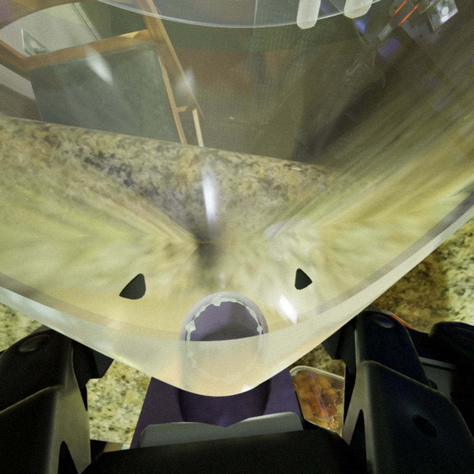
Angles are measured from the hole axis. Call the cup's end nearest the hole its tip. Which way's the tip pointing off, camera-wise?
Away from the camera.

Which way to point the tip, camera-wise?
Toward the camera.

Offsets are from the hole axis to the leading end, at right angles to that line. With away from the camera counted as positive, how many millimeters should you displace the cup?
-16.4 mm
